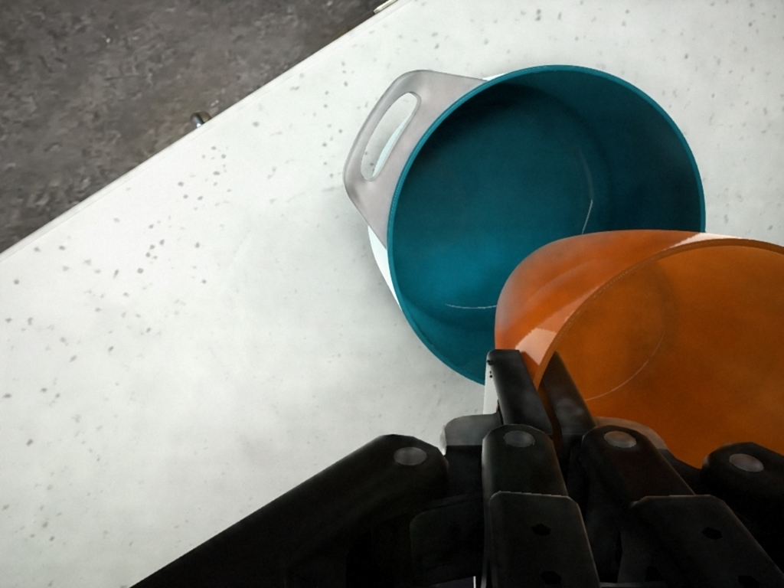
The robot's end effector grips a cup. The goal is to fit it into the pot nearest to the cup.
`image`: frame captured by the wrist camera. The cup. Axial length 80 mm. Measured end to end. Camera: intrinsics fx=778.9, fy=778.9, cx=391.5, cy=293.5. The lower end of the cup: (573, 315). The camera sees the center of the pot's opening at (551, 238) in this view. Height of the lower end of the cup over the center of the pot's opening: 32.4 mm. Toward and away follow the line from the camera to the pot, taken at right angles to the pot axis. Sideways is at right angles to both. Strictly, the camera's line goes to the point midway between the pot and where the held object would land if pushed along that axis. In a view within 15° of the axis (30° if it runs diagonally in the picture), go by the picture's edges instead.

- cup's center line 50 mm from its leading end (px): (644, 374)
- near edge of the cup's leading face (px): (506, 278)
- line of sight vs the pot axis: 23°
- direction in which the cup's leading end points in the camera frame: [-0.13, -0.26, 0.96]
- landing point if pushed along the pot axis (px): (536, 290)

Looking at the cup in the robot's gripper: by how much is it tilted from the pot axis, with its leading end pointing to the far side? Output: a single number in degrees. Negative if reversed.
1

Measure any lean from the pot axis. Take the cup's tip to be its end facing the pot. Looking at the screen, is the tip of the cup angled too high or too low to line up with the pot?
Too high

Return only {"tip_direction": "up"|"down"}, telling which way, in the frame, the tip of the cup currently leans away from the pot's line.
{"tip_direction": "up"}
